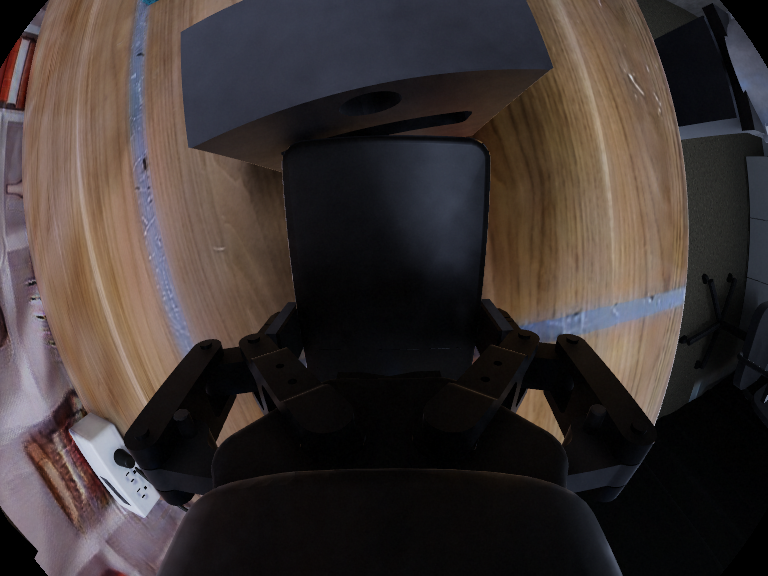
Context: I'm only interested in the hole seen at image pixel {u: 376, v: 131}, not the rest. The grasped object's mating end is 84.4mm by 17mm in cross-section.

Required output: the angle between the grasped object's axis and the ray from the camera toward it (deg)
84°
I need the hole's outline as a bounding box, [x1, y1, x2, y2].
[277, 110, 474, 159]
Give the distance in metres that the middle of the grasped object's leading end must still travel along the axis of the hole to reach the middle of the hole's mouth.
0.007 m
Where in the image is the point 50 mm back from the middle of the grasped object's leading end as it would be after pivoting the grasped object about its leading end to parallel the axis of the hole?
(411, 255)
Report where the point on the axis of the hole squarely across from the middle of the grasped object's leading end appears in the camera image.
(379, 146)
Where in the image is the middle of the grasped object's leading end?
(385, 136)
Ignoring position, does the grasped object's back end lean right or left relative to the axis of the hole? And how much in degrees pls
left, 11°
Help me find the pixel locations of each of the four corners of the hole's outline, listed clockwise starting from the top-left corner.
(277, 152), (474, 110), (464, 122), (292, 159)
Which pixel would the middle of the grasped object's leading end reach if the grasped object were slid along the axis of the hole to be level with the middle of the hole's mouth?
(381, 119)
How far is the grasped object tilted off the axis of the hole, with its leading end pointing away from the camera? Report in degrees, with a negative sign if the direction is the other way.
-7
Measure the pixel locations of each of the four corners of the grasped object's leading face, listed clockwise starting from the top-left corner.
(288, 141), (483, 137), (473, 140), (298, 143)
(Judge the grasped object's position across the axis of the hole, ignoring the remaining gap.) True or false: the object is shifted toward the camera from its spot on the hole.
True
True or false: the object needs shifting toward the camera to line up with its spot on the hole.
False
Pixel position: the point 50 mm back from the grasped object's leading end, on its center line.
(387, 254)
